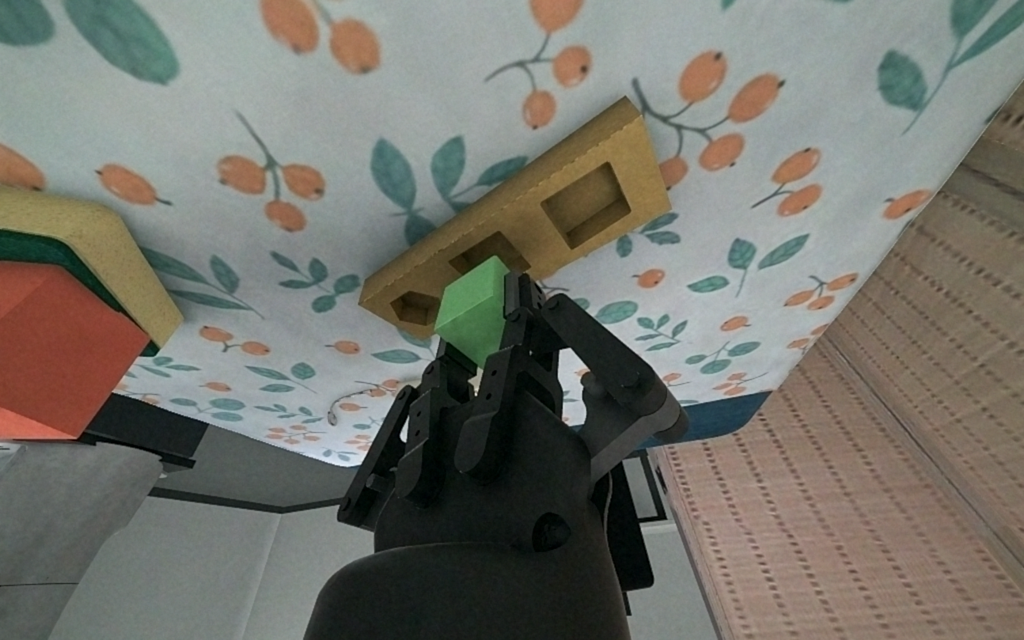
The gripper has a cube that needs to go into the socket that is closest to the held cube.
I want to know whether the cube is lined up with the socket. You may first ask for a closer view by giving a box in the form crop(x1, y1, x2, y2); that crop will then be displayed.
crop(370, 190, 580, 400)
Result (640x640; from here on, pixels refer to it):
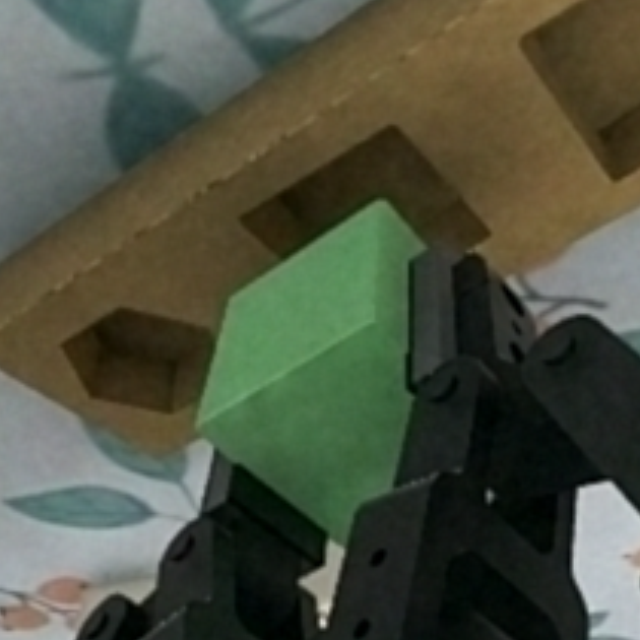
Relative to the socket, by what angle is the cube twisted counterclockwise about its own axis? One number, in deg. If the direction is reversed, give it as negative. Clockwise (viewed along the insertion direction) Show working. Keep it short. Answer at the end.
Across its leading end, its midline runs from (292, 361) to (444, 265)
Matched to the socket, that would run from (290, 359) to (446, 267)
So it's rolled about 2° counterclockwise
So: 2
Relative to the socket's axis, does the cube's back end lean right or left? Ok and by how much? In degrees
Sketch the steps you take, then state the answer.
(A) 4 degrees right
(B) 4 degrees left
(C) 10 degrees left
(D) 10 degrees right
Leading end at (365, 315)
30 mm back along its center line: (357, 417)
If it were straight, that would be at (371, 441)
The difference has a component of 12.4 px left
At about 5.84 px/mm, that's 12.4 / 5.84 = 2.1 mm
Its back end leans asin(2.1 / 30) = 4° that way, so its leading end points right
So: B
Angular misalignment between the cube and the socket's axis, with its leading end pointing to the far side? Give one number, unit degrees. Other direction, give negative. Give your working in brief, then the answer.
If it were straight, the cube would be seen about 47° from end-on
It's seen about 35° from end-on
Its back end leans 47 - 35 = 12° to the near side, so its leading end points to the far side
So: 12
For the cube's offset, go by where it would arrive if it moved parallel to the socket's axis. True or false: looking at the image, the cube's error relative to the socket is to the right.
False
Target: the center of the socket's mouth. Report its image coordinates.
(371, 232)
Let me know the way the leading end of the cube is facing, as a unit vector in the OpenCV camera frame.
[-0.01, -0.64, 0.77]
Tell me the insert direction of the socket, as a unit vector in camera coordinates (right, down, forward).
[-0.08, -0.78, 0.62]
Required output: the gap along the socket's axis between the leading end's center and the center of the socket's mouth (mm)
20.7
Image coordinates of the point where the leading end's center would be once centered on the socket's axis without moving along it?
(375, 306)
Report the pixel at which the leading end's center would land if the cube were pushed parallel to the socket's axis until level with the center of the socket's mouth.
(361, 241)
